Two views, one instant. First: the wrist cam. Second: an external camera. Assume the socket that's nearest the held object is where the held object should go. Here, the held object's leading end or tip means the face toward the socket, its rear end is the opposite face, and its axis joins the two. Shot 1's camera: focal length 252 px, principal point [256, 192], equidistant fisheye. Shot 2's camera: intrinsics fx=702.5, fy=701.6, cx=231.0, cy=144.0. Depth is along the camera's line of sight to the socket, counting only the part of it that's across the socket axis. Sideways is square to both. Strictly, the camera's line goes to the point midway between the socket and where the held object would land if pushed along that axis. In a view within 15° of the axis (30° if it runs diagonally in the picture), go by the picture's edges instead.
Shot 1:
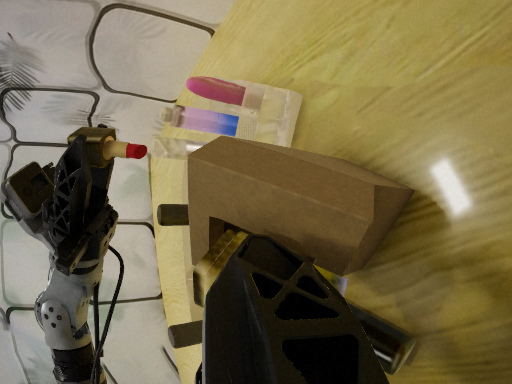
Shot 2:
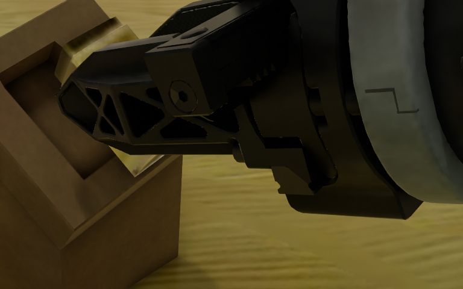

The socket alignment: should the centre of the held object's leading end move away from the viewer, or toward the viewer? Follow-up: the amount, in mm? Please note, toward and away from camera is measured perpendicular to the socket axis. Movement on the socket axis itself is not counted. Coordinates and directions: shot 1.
away, 10.0 mm

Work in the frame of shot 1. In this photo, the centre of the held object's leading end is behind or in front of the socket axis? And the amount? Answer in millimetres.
in front, 10.0 mm

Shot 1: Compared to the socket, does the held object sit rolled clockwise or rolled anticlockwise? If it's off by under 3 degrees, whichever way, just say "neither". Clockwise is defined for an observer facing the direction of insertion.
neither

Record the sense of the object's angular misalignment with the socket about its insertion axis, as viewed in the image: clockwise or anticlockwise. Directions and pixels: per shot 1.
clockwise

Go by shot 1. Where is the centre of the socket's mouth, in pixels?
[256, 258]

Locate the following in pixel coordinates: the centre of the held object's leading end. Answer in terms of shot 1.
[280, 273]

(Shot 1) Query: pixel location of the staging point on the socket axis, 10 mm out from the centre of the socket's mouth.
[245, 276]

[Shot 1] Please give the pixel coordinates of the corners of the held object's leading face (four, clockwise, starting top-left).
[230, 225], [349, 277], [324, 312], [225, 266]

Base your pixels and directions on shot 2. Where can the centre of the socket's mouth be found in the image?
[69, 107]

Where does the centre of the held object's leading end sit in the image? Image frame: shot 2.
[118, 110]

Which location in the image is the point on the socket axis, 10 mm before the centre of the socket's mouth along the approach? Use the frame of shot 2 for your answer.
[75, 94]

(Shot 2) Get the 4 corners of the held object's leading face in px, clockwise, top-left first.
[51, 77], [104, 47], [183, 142], [133, 178]

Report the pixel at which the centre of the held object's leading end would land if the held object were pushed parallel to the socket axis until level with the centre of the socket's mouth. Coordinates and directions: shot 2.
[112, 121]

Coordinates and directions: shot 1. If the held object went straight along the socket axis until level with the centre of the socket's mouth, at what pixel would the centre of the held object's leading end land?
[289, 255]
